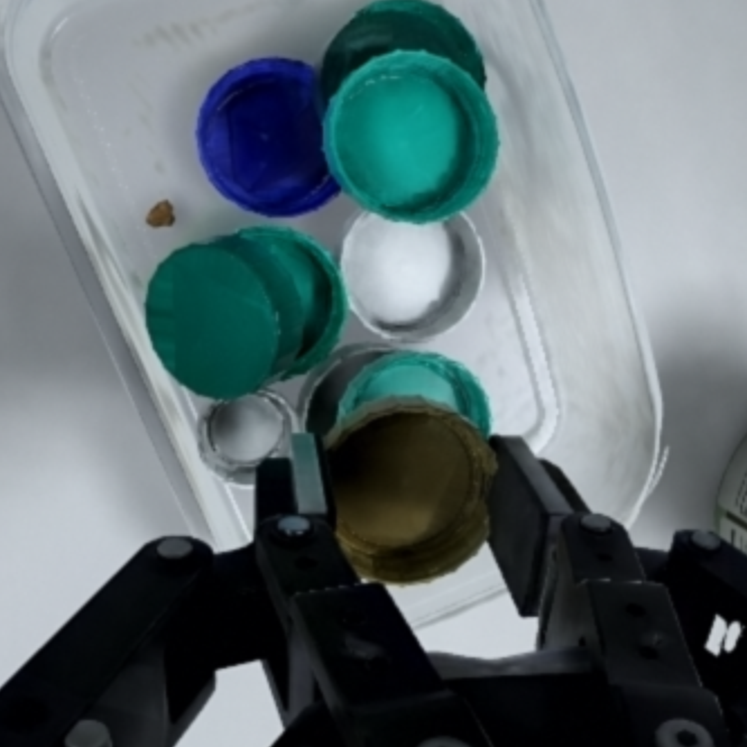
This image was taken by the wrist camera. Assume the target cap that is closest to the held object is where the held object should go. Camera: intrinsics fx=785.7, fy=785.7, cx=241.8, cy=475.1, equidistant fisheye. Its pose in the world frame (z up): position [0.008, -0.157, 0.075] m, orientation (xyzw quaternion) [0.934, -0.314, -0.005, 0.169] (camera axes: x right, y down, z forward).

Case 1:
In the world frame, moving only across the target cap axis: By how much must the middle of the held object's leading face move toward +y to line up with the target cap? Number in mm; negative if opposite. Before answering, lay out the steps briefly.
Move to the right ≈ 14.3 mm, along [0.81, -0.59, 0.00]
Move toward the bottom of the picture ≈ -1.8 mm, along [-0.59, -0.81, 0.00]
y: 14.3 × -0.59 + -1.8 × -0.81 = -7.0 mm
=> -7.0
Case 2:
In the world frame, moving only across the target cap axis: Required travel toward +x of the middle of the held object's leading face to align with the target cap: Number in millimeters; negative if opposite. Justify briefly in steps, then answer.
Move to the right ≈ 14.3 mm, along [0.81, -0.59, 0.00]
Move toward the bottom of the picture ≈ -1.8 mm, along [-0.59, -0.81, 0.00]
x: 14.3 × 0.81 + -1.8 × -0.59 = 12.6 mm
=> 12.6
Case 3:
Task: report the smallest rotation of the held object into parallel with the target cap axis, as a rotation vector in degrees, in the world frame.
[2, 7, 0]
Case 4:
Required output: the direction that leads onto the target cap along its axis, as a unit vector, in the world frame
[0.00, 0.00, -1.00]
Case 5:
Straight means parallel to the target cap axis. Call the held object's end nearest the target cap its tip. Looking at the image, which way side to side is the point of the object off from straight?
Right
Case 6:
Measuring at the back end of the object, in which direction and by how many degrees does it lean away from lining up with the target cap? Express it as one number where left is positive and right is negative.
+7°
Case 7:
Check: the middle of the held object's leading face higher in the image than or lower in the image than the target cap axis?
Lower
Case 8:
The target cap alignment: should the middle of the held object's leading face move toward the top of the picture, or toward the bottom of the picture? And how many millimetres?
Up, 1.8 mm
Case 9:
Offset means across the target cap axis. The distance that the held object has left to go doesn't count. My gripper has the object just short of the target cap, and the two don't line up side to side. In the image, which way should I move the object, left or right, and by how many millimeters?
Right, 14.3 mm
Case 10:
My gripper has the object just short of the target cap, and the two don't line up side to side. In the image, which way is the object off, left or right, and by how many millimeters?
Left, 14.3 mm
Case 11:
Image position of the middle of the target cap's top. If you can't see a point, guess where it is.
[420, 433]
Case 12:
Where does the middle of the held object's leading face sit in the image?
[399, 480]
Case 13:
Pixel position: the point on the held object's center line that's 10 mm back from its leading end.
[407, 498]
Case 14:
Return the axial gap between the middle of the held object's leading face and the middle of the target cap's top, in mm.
29.8 mm
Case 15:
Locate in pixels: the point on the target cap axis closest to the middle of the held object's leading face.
[461, 470]
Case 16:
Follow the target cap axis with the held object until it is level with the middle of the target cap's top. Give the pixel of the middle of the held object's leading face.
[366, 441]
